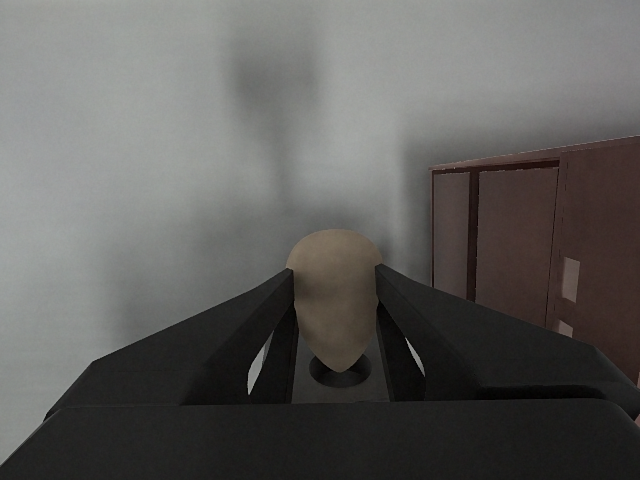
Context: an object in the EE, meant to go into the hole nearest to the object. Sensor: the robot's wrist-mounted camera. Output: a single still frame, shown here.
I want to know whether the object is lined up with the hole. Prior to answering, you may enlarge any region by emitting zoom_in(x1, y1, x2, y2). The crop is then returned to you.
zoom_in(180, 190, 460, 470)
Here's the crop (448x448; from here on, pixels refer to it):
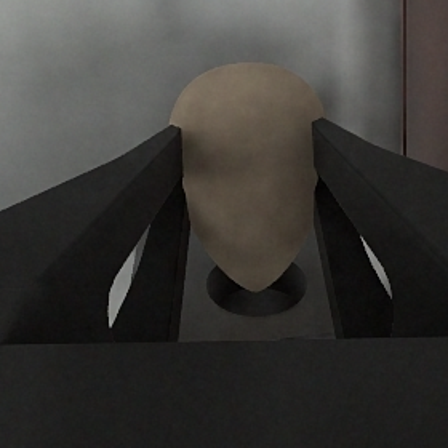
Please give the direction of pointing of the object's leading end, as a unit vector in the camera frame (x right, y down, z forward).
[0.05, 1.00, 0.02]
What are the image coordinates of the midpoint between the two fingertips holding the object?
(247, 139)
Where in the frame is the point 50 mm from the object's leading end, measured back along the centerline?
(245, 91)
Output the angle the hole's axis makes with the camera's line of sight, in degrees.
54.5°
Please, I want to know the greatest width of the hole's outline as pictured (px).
101 px
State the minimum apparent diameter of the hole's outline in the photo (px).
64 px
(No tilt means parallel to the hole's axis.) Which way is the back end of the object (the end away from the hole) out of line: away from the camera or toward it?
Away from the camera
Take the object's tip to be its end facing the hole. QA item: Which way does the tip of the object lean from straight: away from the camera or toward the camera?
The tip leans 10.8° toward the camera.
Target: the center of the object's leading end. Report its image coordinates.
(255, 291)
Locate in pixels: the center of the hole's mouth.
(256, 281)
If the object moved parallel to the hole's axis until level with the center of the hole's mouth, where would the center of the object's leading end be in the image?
(255, 295)
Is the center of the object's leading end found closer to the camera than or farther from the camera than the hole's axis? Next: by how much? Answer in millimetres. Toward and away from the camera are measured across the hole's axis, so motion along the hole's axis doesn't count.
Closer, 5.6 mm
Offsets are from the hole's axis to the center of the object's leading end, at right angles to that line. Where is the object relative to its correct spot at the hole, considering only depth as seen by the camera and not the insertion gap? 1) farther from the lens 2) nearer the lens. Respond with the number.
2
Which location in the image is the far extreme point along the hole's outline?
(254, 252)
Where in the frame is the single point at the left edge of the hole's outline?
(206, 282)
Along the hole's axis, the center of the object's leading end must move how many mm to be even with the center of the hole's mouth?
1.1 mm
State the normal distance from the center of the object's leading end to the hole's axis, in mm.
5.6 mm
